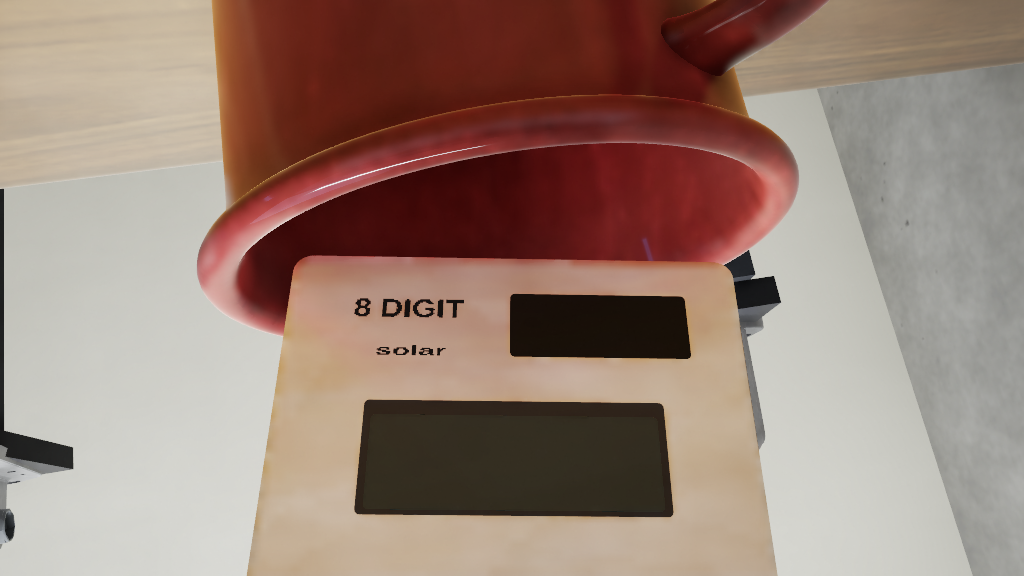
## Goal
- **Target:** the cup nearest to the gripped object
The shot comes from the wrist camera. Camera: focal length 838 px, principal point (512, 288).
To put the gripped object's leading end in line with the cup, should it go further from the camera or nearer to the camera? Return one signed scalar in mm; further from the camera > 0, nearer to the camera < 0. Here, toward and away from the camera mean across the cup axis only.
22.3
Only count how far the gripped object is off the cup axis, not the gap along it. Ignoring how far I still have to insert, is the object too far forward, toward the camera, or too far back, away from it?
It's too far forward.
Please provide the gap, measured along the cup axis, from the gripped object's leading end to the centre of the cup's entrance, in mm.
6.7 mm
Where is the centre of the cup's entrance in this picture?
(506, 269)
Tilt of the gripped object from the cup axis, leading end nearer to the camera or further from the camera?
further
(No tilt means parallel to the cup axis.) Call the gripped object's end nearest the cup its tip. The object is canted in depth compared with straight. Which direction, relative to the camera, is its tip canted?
Away from the camera
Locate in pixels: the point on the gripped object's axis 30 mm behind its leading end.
(512, 494)
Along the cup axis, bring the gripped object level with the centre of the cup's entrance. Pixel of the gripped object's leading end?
(509, 218)
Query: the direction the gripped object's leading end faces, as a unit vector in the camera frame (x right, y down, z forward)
[0.03, -0.87, 0.50]
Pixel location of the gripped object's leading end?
(518, 265)
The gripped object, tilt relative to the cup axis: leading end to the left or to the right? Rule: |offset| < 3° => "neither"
right
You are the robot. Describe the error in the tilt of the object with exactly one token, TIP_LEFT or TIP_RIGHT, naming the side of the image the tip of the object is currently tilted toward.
TIP_RIGHT
